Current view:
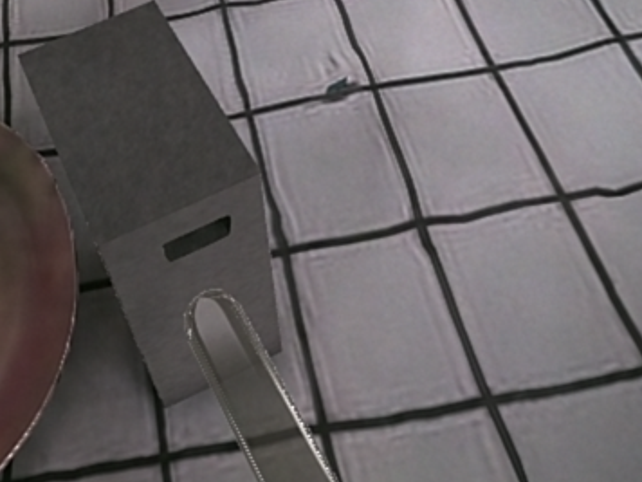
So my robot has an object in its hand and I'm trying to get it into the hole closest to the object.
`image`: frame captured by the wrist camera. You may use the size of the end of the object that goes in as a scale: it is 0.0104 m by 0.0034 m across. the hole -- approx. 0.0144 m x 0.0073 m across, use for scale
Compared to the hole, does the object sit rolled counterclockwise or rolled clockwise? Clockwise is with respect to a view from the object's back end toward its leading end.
Counterclockwise
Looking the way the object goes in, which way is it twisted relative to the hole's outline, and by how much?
Counterclockwise, 19°
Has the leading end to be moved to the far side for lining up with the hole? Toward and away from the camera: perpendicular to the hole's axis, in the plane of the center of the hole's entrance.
Yes
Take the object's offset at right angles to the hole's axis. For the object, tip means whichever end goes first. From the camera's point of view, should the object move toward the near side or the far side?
Toward the far side.
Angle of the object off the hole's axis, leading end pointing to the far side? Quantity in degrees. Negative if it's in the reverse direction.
1
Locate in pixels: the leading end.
(201, 297)
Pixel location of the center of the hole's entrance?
(197, 239)
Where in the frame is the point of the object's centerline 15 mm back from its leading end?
(242, 374)
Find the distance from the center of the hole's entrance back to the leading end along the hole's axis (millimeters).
15.4
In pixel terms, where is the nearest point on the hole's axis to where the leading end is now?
(233, 307)
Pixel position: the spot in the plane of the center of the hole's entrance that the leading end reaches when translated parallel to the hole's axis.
(166, 226)
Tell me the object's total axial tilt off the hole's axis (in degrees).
2
